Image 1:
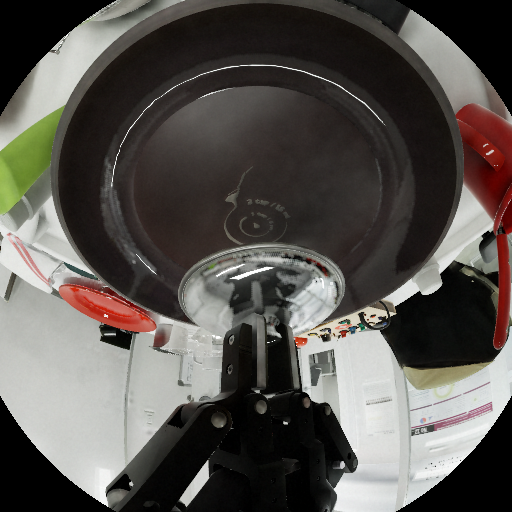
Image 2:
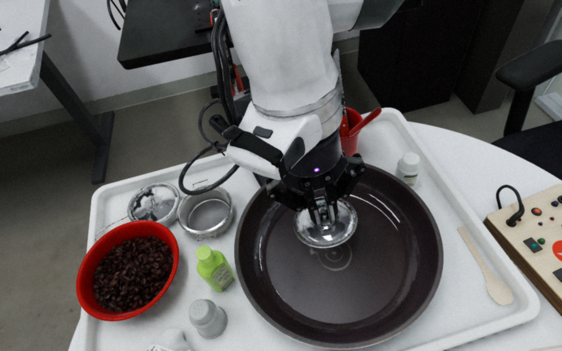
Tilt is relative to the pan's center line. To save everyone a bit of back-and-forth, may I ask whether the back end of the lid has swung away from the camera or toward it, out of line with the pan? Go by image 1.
Toward
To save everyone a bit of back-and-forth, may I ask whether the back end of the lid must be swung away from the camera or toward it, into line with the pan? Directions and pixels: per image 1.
Away
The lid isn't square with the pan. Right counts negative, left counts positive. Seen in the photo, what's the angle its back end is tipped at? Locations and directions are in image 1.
-2°
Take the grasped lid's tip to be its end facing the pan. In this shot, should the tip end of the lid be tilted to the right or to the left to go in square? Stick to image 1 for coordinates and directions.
It should be tilted to the right.
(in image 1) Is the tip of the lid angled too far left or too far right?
Too far left
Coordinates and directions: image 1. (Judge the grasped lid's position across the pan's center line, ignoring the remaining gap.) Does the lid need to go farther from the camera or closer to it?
Farther from the camera, by 15.6 mm.
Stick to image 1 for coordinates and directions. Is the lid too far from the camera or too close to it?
Too close to the camera, by 15.6 mm.
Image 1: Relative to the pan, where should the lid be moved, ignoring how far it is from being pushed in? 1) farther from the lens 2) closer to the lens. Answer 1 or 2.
1
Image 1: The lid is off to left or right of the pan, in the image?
Right
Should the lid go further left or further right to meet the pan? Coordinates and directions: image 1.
left
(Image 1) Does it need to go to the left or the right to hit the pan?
left
